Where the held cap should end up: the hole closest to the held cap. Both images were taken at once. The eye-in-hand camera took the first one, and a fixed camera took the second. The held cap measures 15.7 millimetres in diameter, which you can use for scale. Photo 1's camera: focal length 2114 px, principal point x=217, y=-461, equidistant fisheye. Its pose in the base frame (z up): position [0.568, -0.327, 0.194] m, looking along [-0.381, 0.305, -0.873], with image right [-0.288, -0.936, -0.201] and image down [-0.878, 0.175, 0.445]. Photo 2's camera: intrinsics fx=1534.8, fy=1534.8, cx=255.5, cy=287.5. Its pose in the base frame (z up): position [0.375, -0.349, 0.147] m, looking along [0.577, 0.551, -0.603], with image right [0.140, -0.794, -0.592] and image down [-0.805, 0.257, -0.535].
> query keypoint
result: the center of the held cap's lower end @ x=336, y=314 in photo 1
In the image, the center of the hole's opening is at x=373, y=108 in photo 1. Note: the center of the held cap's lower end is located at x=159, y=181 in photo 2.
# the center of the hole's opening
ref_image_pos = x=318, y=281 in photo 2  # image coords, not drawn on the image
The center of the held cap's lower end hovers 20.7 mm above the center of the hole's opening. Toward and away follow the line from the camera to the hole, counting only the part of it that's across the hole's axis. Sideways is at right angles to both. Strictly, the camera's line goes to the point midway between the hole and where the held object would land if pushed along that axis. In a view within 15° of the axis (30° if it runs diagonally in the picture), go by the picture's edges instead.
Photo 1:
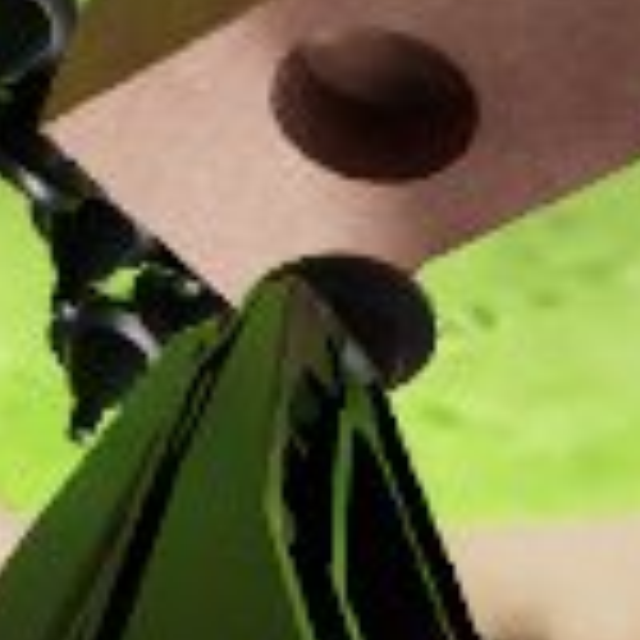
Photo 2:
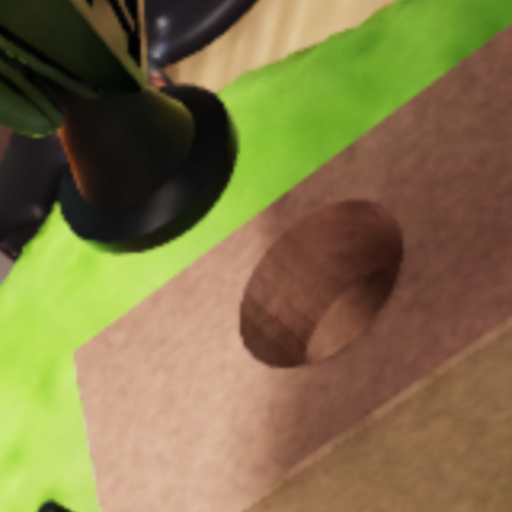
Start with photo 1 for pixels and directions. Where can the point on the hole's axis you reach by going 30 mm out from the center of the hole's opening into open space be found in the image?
x=314, y=371

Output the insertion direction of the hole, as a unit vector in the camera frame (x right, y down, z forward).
[0.20, -0.44, 0.87]

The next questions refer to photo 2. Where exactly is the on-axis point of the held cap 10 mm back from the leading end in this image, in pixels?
x=92, y=103

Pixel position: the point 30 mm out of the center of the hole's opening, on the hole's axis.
x=100, y=75

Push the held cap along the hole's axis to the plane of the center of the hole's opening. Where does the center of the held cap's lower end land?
x=306, y=316

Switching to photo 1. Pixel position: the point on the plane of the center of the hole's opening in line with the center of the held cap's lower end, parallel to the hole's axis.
x=374, y=139

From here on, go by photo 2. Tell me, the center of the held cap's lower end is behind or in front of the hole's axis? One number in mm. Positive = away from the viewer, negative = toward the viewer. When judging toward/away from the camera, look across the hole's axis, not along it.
-2.1

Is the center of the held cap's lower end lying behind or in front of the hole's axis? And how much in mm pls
2.1 mm in front

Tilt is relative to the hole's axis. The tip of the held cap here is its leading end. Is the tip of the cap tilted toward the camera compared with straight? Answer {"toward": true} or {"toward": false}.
{"toward": false}

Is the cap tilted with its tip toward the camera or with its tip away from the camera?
It's tilted 7.1° with its tip away from the camera.

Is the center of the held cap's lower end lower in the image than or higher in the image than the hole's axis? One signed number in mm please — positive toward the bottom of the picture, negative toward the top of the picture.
3.0

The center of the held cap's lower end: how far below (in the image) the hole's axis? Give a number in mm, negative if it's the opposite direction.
3.0

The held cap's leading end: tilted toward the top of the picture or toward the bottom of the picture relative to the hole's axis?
down

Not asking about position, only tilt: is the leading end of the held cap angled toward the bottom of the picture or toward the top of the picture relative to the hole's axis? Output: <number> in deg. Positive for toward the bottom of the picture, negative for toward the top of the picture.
5.5
